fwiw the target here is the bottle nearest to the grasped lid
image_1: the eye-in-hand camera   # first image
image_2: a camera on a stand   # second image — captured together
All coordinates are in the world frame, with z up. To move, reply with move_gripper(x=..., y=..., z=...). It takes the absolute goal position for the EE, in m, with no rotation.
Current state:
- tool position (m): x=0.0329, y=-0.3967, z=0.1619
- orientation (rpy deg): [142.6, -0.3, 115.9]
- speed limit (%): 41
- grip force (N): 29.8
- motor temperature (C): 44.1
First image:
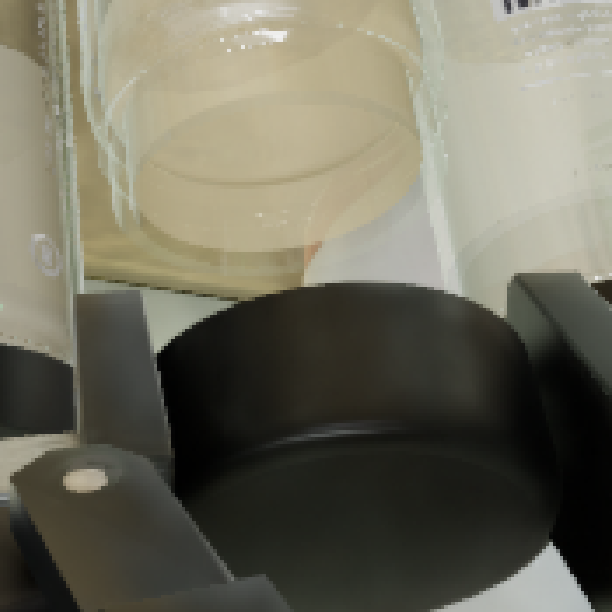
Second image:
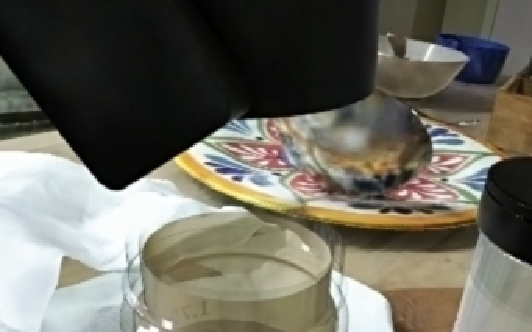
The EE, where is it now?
x=0.0329, y=-0.3967, z=0.1619
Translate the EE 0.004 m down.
move_gripper(x=0.0329, y=-0.3967, z=0.1579)
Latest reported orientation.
[142.6, -0.3, 115.9]
